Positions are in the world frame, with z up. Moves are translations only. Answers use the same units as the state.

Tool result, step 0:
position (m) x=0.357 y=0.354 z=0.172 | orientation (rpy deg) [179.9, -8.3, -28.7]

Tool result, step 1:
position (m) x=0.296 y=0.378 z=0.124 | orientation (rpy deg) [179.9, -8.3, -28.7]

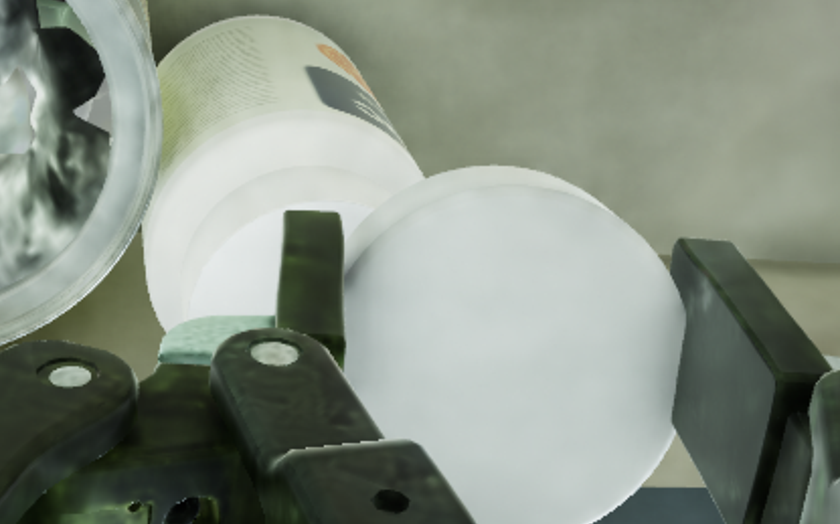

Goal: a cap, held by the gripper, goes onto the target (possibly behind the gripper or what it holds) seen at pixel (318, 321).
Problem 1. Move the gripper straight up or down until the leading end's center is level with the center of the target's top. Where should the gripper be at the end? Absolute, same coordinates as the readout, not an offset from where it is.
x=0.296 y=0.378 z=0.097
